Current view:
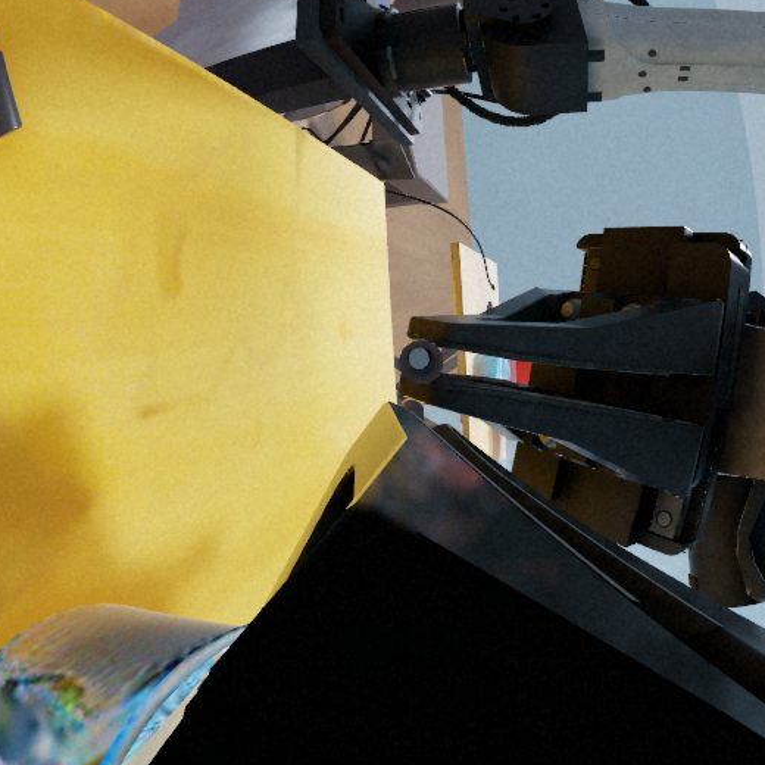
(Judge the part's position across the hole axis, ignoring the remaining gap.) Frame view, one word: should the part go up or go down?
up
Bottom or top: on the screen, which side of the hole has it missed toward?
bottom
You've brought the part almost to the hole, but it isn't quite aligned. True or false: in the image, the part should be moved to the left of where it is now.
False
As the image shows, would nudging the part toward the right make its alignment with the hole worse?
No
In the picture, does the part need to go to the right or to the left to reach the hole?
It needs to go to the right.
